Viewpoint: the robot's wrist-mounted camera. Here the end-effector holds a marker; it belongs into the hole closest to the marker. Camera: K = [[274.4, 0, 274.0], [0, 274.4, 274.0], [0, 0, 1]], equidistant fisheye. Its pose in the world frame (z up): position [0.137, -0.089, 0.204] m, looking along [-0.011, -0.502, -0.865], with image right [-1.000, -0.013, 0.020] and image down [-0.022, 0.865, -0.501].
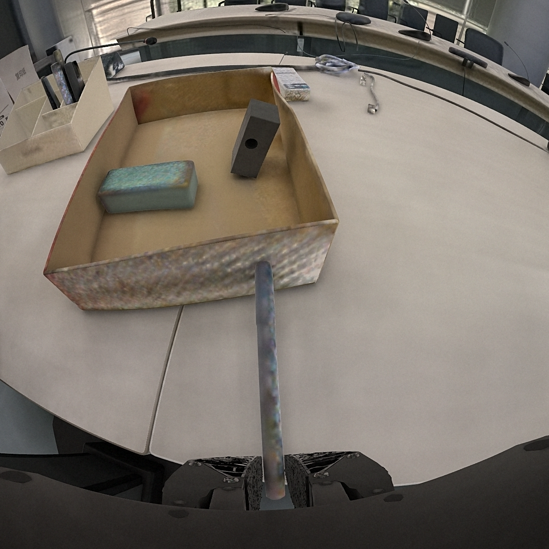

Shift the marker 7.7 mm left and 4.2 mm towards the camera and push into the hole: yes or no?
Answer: Yes. It's already straight, so go ahead.
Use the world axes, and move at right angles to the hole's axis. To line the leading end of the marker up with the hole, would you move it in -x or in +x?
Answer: +x
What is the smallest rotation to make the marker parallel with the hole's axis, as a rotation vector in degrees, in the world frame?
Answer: [0, 0, 0]
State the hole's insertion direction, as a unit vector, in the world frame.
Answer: [0.07, -1.00, 0.00]
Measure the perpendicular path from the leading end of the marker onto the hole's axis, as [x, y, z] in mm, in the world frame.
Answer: [7.6, 0.5, 4.3]
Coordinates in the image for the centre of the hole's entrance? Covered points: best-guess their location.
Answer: (251, 143)
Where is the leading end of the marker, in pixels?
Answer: (263, 264)
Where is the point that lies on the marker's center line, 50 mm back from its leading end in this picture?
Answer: (266, 335)
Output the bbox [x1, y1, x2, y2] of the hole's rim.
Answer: [244, 138, 257, 148]
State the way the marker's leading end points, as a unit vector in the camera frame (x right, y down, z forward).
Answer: [-0.06, -0.86, 0.51]
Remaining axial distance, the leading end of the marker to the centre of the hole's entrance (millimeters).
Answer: 140.1 mm
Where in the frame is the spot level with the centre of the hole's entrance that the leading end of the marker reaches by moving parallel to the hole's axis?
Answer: (259, 147)
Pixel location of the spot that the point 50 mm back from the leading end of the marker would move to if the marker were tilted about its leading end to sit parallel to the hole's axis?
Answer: (266, 335)
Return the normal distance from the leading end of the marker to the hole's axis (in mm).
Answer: 8.8 mm
